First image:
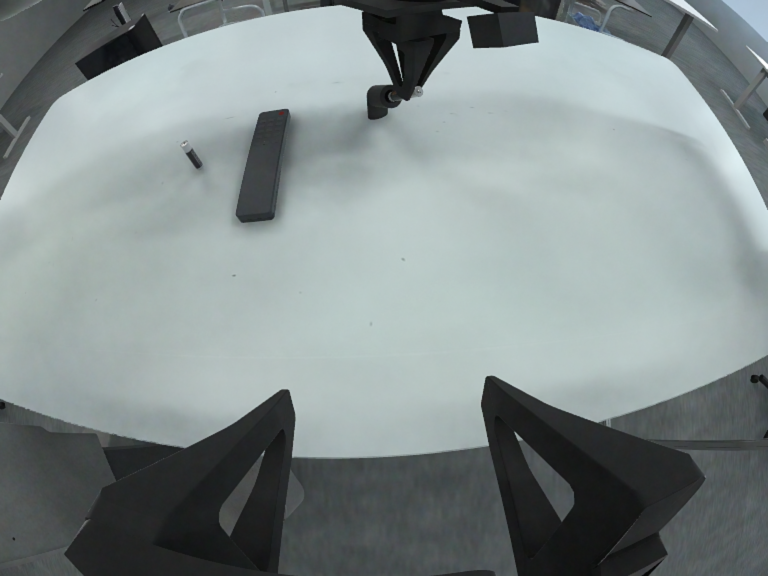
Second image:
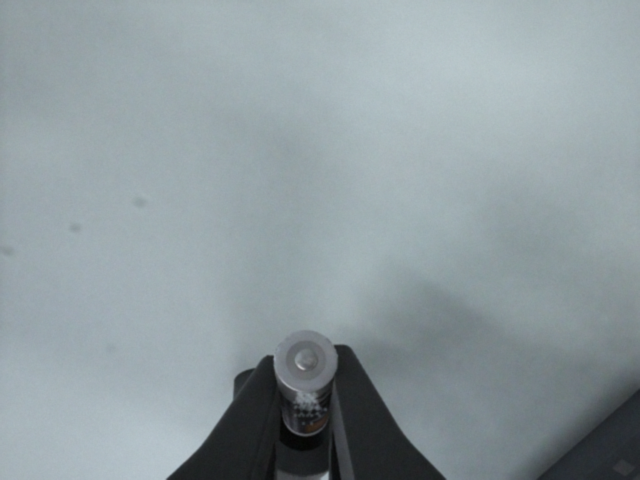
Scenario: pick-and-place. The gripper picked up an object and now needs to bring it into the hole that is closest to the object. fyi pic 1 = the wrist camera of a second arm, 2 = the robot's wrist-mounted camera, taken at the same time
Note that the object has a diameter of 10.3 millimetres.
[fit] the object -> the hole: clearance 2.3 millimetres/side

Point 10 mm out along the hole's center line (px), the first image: (395, 96)
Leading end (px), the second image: (305, 412)

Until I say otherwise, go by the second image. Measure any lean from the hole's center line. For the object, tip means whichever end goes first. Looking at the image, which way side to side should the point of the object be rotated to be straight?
Left
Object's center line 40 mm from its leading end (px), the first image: (416, 91)
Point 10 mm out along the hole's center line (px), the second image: (311, 403)
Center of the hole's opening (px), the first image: (391, 96)
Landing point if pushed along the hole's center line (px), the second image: (303, 416)
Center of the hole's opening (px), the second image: (302, 416)
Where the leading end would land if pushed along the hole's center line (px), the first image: (391, 96)

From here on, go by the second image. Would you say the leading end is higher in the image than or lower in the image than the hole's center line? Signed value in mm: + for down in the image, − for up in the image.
0

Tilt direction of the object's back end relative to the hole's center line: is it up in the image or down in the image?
Down

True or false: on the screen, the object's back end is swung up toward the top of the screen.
False
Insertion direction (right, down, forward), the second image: [-0.22, 0.51, 0.83]
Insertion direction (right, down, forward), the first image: [-0.39, -0.51, 0.76]
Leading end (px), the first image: (392, 96)
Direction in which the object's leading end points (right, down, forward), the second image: [-0.02, 0.45, 0.89]
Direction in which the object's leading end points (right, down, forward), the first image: [-0.53, -0.35, 0.77]

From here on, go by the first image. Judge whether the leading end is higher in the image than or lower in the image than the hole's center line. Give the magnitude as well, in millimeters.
0 mm

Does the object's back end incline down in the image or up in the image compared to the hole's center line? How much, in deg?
Up, 8.8°

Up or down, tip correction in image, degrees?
Up 8.8°

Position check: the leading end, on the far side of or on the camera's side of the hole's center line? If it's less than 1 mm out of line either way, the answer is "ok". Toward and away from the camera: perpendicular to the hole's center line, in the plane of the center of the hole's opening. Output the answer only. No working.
ok
